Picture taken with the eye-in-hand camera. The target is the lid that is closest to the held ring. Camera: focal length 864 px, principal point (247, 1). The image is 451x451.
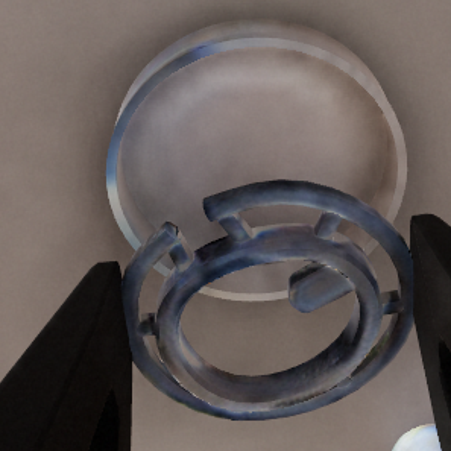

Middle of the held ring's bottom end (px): (263, 300)
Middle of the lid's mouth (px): (257, 177)
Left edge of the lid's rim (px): (116, 190)
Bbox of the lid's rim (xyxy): [116, 47, 397, 293]
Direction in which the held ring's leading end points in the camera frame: [-0.05, -0.44, 0.90]
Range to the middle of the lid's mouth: 13.9 cm
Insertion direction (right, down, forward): [-0.04, -0.34, 0.94]
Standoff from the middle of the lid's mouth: 27.0 mm
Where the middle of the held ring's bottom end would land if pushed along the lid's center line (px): (253, 187)
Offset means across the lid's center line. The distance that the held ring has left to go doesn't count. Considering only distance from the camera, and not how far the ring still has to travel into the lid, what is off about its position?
It is too far from the camera
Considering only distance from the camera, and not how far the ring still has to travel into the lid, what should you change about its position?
Move it closer to the camera
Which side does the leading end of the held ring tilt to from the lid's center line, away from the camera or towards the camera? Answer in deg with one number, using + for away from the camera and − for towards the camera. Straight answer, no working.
-7
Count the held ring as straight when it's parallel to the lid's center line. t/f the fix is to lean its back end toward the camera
true
